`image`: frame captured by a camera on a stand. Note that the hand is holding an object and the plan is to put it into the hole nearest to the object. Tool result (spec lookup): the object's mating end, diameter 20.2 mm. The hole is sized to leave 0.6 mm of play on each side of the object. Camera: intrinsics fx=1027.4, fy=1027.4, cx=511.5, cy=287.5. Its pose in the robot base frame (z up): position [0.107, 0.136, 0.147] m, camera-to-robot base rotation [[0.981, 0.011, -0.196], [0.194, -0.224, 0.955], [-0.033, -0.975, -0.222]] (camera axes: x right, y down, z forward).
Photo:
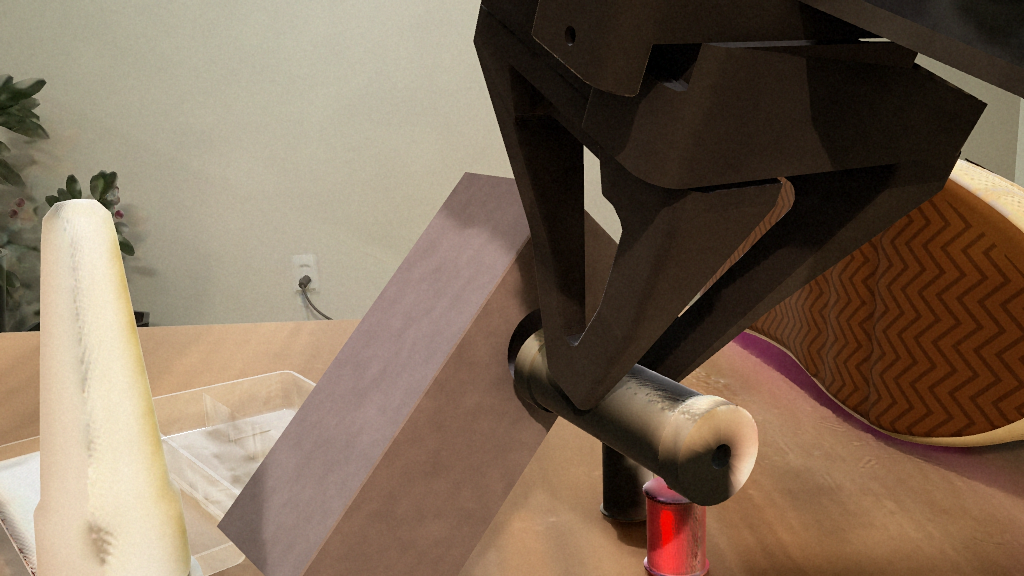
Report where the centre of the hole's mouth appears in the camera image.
(542,349)
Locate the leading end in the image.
(548,364)
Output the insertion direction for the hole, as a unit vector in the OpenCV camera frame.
[-0.57, -0.16, 0.80]
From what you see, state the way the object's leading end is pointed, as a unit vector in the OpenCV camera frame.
[-0.50, -0.22, 0.83]
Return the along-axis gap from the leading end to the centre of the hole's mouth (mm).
5.6 mm
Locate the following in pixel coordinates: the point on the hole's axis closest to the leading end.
(556,354)
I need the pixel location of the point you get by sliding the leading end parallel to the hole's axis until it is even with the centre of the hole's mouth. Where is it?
(534,359)
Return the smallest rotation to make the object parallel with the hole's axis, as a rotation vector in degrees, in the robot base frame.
[-2, -2, 5]
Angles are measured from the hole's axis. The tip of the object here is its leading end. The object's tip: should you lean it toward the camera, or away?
toward
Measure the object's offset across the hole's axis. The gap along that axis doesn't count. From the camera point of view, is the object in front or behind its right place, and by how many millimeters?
In front, 1.3 mm
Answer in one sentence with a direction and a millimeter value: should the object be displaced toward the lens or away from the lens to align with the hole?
It should be displaced 1.3 mm away from the lens.
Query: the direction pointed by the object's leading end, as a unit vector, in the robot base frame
[-0.66, 0.75, 0.05]
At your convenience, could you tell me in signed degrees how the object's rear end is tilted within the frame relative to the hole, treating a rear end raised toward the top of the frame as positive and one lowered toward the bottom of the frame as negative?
-5°
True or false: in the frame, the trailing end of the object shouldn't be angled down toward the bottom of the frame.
True
